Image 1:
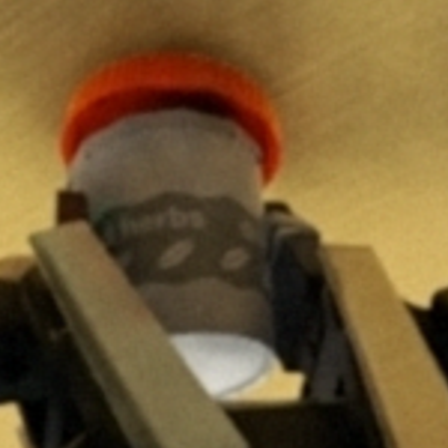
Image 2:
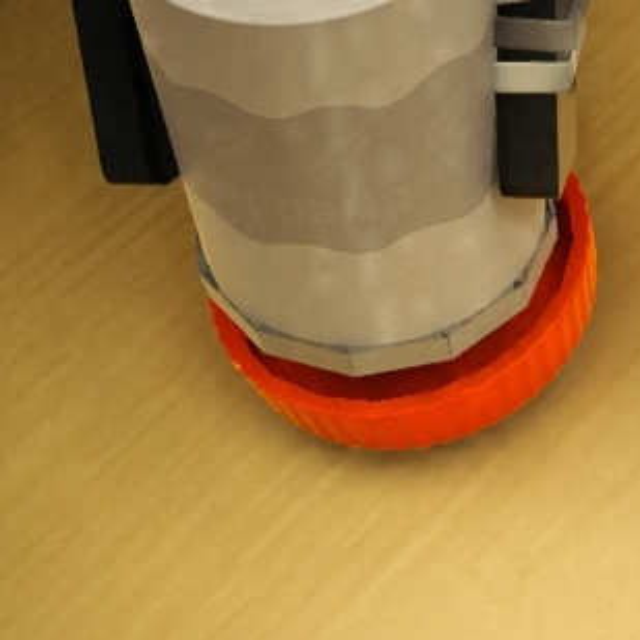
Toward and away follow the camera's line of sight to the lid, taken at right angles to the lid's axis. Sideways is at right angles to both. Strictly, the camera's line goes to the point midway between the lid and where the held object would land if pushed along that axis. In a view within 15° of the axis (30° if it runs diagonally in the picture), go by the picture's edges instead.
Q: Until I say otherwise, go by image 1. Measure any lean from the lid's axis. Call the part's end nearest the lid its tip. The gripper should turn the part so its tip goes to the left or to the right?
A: So the tip goes to the right.

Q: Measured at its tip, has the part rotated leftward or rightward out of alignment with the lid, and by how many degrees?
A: Leftward, 8°

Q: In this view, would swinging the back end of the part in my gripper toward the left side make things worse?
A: No

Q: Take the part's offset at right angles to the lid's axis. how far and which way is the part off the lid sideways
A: 0.9 mm left
